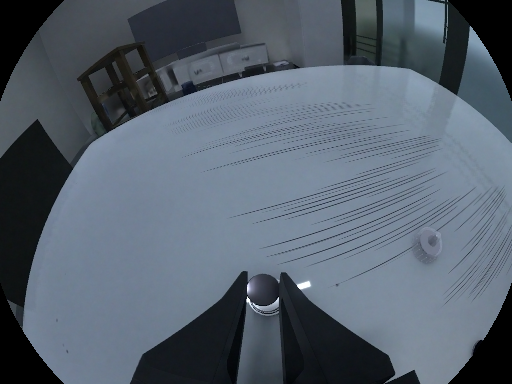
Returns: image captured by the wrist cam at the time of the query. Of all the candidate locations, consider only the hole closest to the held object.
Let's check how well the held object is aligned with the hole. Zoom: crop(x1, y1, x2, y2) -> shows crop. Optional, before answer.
crop(220, 250, 320, 350)
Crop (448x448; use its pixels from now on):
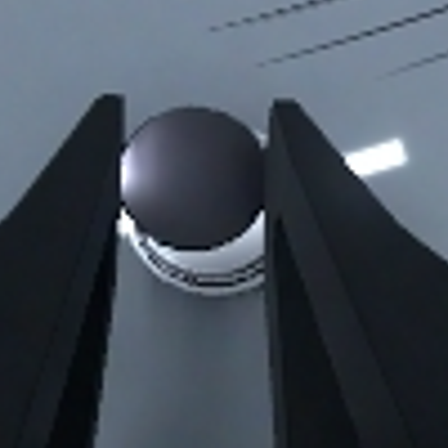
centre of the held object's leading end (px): (193, 180)
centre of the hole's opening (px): (211, 202)
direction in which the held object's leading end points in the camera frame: [0.00, 0.64, 0.77]
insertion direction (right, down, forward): [0.17, 0.63, 0.76]

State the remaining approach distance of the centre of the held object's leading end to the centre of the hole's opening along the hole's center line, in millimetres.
Unclear when looking along the axis: probably 20 to 34 mm. A side view would help.
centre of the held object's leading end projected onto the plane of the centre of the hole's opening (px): (212, 202)

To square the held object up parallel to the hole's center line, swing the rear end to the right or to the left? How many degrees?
Unclear from this view: probably between 44° left and 3° right. I'd look again from closer, or from another side.

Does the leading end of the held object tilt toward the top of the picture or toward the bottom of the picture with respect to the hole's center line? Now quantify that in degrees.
Unclear from this view: probably between 33° up and 14° down. I'd look again from closer, or from another side.
